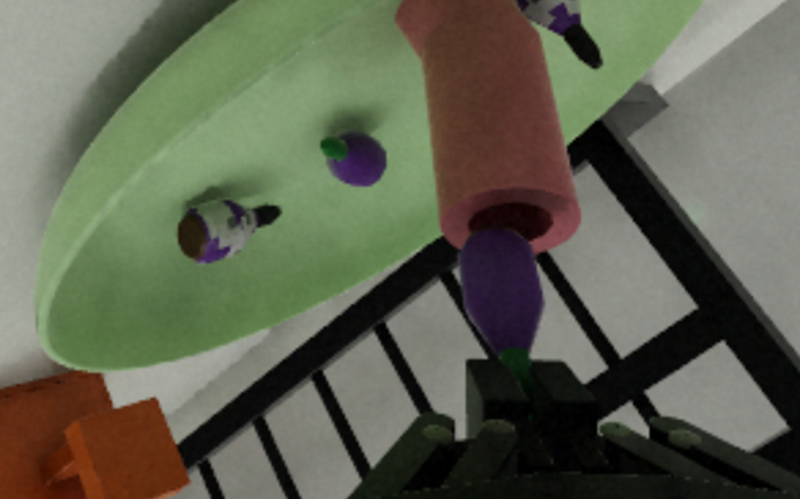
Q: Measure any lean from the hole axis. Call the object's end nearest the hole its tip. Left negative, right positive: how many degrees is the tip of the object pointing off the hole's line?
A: -2°

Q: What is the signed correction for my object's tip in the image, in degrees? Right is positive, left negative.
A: 2°

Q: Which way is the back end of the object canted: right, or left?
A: It's canted right.

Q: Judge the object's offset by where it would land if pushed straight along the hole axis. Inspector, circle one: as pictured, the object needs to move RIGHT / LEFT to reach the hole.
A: Right

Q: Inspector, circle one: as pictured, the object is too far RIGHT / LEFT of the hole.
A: Left

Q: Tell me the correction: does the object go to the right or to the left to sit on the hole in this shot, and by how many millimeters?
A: To the right, 4.0 millimeters
